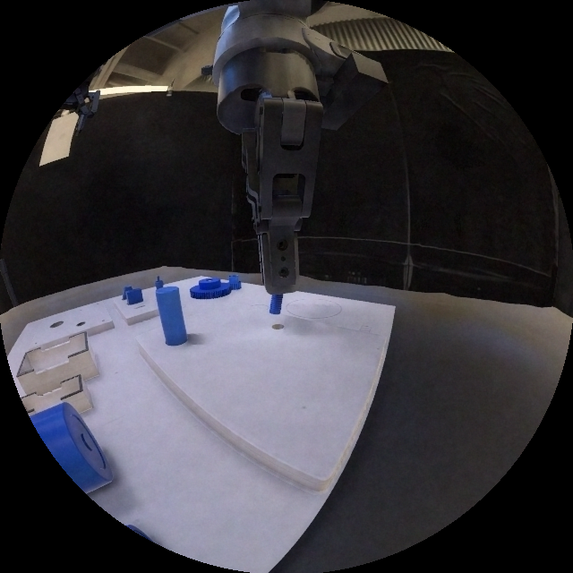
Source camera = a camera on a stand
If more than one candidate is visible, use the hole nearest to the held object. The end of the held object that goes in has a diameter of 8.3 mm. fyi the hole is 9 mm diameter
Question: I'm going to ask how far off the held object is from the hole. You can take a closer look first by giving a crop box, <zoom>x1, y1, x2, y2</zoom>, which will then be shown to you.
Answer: <zoom>230, 250, 330, 350</zoom>
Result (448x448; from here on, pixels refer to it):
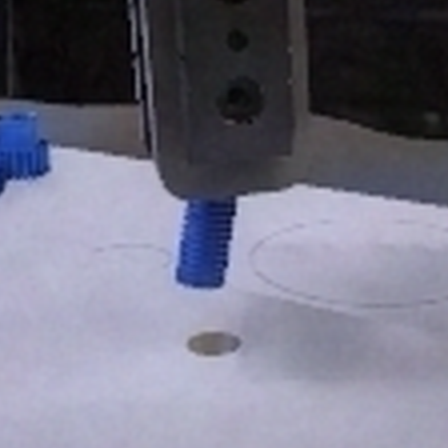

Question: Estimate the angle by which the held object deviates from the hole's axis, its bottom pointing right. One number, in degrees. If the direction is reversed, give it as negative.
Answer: -10

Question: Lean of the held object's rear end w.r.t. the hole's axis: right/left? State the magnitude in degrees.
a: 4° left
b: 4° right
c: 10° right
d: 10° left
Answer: c
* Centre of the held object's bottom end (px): [199, 281]
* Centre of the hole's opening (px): [213, 342]
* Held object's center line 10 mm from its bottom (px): [208, 221]
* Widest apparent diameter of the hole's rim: 55 px
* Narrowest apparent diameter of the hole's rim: 23 px
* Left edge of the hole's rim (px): [186, 343]
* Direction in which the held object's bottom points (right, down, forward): [-0.16, 0.98, 0.15]
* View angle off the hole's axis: 64°
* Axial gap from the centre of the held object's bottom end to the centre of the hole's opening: 11 mm
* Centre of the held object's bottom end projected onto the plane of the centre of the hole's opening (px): [201, 344]
